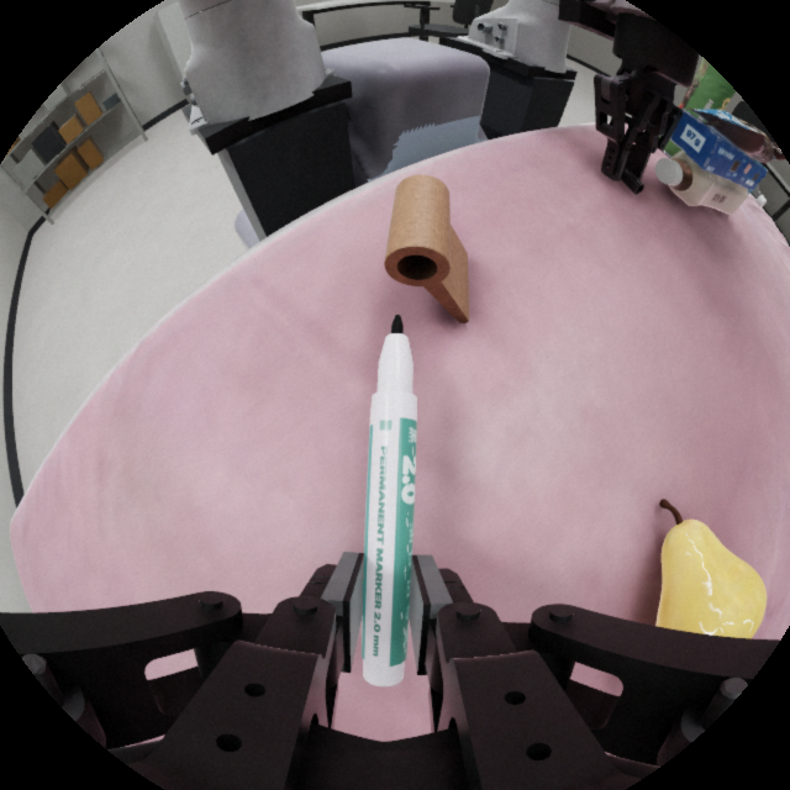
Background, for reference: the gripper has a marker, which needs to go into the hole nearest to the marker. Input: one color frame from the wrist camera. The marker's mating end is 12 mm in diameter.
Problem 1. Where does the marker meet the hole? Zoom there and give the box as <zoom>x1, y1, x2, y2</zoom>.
<zoom>340, 220, 560, 440</zoom>
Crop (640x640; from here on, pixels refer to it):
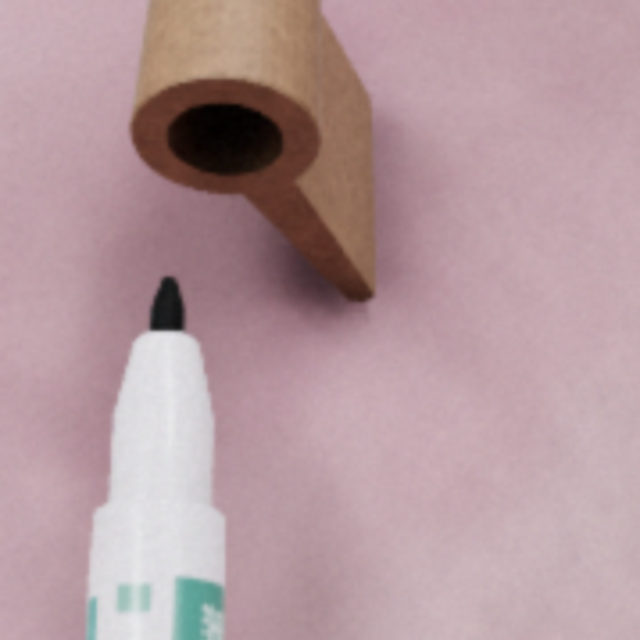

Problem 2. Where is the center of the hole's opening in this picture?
x=225, y=140

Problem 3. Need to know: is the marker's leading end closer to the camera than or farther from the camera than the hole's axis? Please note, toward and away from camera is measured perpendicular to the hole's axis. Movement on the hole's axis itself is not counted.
Farther

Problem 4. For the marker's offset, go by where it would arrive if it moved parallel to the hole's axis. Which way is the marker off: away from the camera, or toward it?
away

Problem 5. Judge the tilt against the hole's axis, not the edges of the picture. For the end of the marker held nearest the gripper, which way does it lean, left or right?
right

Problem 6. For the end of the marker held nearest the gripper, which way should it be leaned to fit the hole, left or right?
left

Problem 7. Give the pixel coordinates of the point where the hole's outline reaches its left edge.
x=166, y=135

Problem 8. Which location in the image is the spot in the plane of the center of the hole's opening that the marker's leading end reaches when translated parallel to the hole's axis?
x=182, y=147

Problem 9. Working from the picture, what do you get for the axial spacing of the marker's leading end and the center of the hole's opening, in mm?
21.8

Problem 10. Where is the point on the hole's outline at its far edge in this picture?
x=220, y=174

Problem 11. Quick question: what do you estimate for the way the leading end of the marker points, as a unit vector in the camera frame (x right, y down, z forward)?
[0.04, -0.96, 0.26]

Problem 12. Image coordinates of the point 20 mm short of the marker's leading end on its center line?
x=163, y=426

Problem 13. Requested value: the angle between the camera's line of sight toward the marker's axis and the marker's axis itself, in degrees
60

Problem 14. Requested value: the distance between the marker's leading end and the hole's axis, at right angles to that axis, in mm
6.2
